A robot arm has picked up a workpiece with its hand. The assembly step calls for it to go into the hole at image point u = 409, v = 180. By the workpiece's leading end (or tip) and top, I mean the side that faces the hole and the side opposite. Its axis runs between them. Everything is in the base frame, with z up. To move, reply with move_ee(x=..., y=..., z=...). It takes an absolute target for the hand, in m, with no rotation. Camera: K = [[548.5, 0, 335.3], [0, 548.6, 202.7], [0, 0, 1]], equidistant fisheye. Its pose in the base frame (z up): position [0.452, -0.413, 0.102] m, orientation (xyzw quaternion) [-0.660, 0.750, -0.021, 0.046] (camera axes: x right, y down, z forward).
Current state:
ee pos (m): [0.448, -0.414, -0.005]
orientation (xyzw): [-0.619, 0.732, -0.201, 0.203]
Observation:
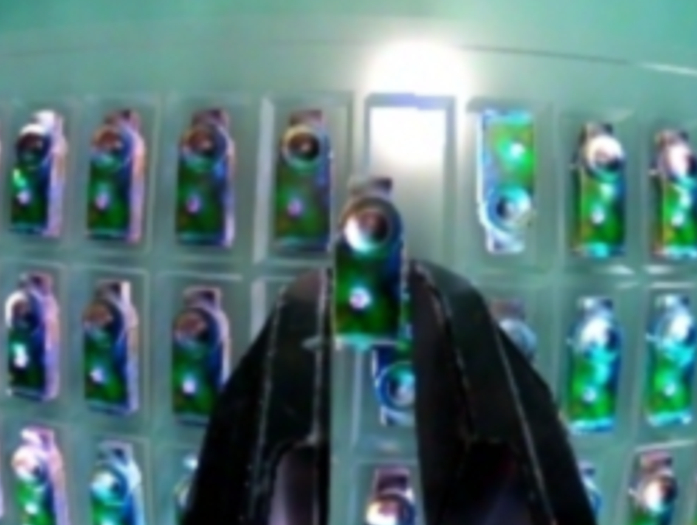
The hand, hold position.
move_ee(x=0.448, y=-0.414, z=-0.005)
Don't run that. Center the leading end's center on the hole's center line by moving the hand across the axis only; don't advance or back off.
move_ee(x=0.464, y=-0.426, z=-0.005)
